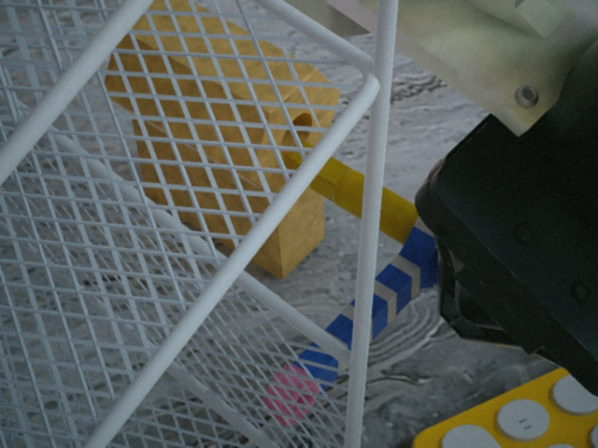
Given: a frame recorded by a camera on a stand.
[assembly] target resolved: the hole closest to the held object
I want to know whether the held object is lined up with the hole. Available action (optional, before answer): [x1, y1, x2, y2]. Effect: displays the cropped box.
[250, 100, 380, 230]
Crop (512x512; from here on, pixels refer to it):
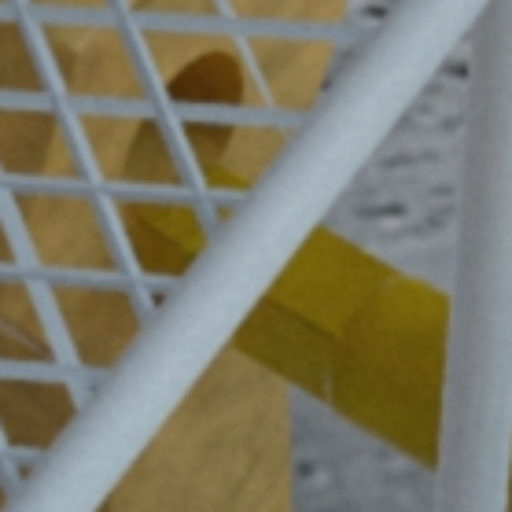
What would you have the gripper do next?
Shift the held object 5.9 mm up in the image and 3.3 mm towards the camera. Then slide it straight in.
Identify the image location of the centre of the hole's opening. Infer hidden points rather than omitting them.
[181, 139]
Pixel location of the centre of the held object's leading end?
[161, 217]
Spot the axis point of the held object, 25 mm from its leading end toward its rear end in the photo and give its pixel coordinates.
[420, 371]
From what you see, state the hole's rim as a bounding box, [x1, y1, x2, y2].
[120, 50, 242, 227]
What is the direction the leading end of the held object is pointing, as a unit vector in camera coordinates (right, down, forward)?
[-0.77, -0.48, 0.42]
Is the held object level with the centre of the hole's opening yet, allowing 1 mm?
yes
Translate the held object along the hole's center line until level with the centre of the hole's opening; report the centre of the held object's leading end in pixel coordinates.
[160, 217]
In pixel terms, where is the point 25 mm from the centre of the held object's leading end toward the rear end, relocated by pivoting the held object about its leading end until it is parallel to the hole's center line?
[422, 367]
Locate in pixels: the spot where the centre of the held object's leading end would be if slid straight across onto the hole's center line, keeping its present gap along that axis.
[182, 139]
